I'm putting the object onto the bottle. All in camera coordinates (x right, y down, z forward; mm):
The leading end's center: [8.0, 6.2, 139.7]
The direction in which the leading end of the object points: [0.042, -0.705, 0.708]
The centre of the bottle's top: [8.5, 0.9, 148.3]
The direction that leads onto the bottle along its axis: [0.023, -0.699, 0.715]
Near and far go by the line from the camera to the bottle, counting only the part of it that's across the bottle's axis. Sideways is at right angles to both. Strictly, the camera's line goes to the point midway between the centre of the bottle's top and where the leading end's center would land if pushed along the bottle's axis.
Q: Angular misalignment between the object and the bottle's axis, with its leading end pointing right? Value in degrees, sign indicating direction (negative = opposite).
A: 1.1
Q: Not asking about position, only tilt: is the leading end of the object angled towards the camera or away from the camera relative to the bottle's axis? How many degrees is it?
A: towards, 0.4°
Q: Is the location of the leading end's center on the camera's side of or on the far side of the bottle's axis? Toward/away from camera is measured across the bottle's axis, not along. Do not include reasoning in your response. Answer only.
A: camera's side
